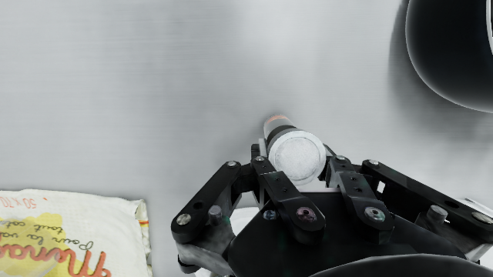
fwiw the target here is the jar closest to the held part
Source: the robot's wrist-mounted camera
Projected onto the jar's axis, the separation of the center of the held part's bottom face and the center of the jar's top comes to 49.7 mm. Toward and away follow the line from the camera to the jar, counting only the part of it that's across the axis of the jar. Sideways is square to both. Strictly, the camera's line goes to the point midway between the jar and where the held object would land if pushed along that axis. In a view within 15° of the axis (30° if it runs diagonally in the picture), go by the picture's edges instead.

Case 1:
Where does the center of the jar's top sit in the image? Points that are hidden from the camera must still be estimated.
(285, 144)
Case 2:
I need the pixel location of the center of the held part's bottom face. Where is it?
(292, 154)
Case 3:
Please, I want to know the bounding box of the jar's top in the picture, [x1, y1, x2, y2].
[266, 124, 305, 162]
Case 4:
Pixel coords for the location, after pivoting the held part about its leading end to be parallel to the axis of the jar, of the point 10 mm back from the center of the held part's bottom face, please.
(295, 159)
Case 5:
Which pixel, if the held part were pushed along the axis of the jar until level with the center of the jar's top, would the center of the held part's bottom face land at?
(284, 137)
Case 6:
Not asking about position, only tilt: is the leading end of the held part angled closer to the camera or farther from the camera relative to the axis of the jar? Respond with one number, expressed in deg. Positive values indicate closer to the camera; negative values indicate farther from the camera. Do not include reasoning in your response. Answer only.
-1
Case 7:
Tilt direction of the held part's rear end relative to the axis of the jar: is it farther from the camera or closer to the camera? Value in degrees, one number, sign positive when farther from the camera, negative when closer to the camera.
-1
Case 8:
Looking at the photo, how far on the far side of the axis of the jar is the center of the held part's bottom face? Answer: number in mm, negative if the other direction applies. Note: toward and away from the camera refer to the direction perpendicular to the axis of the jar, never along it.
-6.8
